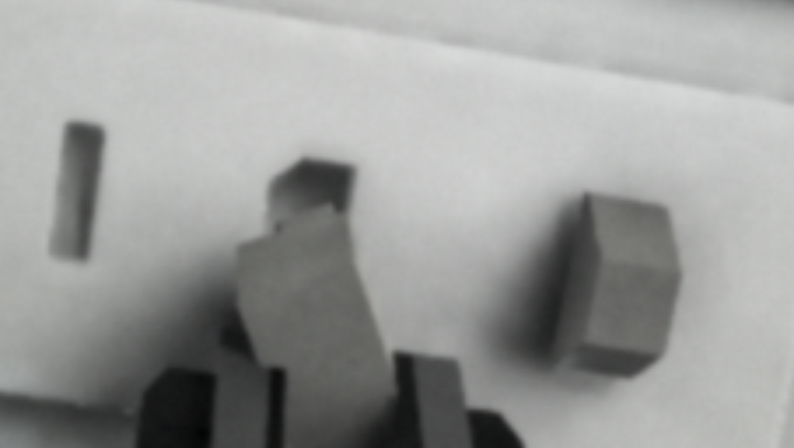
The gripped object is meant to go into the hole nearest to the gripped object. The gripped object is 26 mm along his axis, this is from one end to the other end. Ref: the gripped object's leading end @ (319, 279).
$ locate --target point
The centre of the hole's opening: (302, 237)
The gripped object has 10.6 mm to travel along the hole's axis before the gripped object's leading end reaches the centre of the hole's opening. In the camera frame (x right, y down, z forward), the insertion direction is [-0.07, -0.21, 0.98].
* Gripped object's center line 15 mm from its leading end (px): (324, 331)
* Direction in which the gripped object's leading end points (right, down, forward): [-0.08, -0.42, 0.90]
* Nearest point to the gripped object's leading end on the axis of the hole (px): (303, 249)
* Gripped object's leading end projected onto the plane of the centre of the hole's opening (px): (317, 264)
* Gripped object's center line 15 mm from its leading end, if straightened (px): (322, 301)

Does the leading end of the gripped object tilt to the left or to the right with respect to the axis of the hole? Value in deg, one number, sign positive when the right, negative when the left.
-0.8

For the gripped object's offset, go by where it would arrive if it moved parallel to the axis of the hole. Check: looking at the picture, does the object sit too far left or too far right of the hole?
Too far right

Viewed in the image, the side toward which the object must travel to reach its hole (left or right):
Left

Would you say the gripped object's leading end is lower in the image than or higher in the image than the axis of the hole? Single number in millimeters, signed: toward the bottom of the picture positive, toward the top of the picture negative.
3.4

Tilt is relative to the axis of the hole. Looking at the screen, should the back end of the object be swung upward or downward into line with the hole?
upward
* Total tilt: 12.7°
